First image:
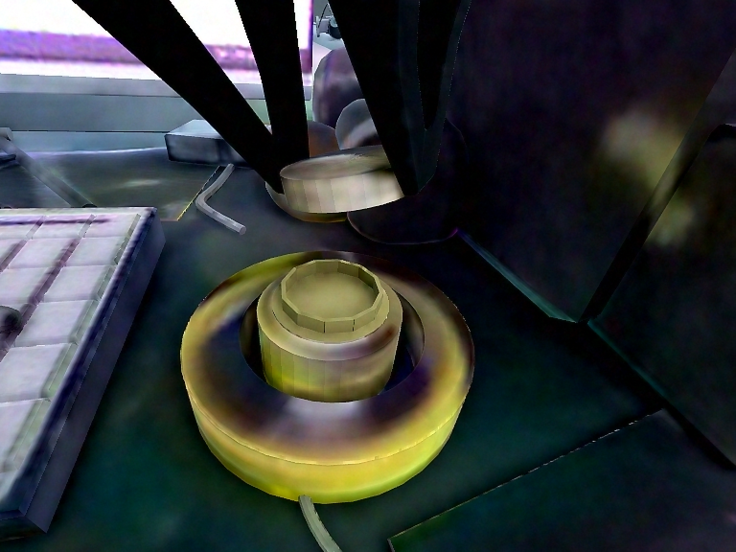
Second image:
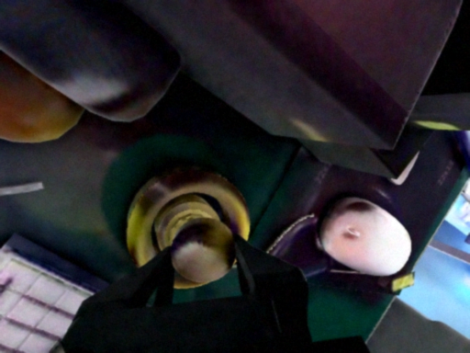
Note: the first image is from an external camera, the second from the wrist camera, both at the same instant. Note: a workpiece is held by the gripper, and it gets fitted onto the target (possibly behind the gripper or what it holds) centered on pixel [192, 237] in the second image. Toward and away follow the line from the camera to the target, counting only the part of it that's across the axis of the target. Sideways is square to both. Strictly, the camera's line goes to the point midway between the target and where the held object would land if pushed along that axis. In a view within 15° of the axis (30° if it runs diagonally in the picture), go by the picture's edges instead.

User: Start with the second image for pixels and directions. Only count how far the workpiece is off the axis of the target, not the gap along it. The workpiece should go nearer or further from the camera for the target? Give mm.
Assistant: Further, 6.1 mm.
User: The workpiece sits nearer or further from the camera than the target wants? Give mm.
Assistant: Nearer, 6.1 mm.
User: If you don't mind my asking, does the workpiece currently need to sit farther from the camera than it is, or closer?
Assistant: farther
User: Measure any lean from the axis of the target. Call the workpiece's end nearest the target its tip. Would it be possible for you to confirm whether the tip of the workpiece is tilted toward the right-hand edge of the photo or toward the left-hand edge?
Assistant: It is tilted toward the right-hand edge.
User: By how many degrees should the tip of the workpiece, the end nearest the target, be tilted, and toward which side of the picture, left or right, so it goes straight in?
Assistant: 15° to the left
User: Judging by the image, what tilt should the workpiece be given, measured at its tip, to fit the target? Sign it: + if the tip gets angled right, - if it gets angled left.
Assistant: -15°
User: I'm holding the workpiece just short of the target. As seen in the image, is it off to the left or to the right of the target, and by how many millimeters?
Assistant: To the right, 3.6 mm
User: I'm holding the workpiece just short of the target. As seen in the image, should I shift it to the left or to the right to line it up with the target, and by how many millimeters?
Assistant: To the left, 3.6 mm
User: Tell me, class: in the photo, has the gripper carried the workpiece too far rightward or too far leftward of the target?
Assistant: It has carried it too far rightward.
